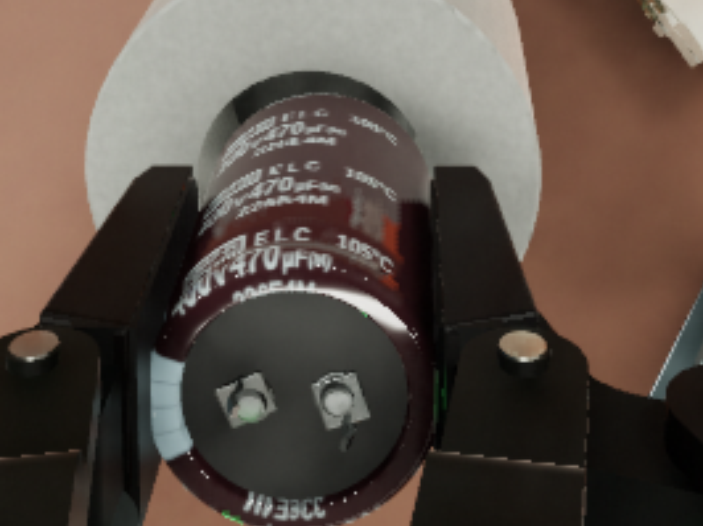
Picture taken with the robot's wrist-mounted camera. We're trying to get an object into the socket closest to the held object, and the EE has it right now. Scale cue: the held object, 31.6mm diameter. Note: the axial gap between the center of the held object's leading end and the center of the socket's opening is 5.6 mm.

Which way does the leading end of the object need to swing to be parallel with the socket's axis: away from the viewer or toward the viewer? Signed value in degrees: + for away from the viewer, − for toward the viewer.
-3
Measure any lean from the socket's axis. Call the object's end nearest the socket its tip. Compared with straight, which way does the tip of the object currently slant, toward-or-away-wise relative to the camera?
Away from the camera
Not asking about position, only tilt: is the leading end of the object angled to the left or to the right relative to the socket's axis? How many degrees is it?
left, 1°
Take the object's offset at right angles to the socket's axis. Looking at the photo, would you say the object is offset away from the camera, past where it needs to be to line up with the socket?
No
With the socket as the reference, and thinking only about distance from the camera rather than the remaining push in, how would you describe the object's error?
Closer to the camera than the target
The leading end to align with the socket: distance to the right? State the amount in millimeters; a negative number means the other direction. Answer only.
-1.9
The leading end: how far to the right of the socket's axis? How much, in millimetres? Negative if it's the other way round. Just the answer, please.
1.9
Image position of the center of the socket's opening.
(312, 179)
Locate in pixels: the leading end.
(321, 196)
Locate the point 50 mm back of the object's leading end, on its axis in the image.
(290, 423)
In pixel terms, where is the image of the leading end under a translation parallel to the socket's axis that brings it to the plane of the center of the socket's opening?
(325, 177)
